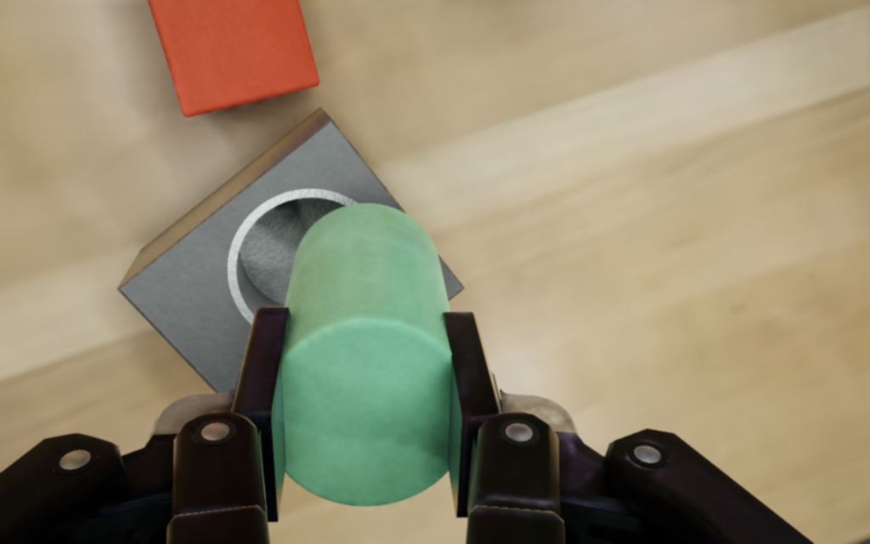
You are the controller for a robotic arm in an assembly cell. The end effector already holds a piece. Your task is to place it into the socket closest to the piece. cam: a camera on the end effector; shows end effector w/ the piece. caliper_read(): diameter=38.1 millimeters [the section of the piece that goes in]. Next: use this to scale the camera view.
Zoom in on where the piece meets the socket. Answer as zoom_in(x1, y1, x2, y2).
zoom_in(90, 0, 540, 450)
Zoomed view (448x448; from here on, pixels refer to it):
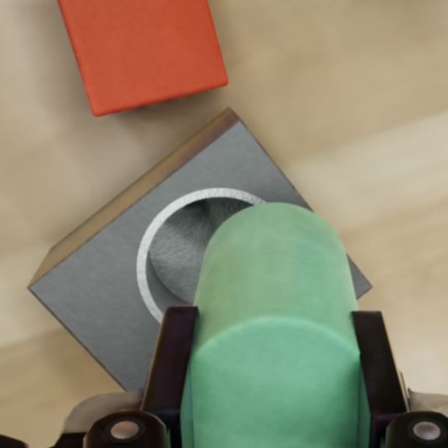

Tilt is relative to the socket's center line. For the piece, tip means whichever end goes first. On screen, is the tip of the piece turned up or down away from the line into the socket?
up

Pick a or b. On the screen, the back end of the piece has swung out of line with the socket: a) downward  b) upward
a

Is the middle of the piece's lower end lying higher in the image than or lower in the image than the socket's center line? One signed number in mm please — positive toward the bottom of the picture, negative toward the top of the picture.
-0.5

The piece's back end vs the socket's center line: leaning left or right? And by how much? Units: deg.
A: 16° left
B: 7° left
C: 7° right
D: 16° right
B
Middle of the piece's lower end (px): [276, 271]
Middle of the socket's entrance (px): [220, 269]
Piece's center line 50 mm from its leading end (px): [275, 356]
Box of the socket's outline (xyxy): [146, 197, 292, 338]
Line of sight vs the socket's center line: 14°
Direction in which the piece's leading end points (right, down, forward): [-0.07, -0.35, 0.93]
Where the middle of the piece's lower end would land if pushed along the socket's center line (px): [273, 264]
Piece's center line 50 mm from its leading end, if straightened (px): [303, 330]
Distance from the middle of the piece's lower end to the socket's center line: 14.1 mm
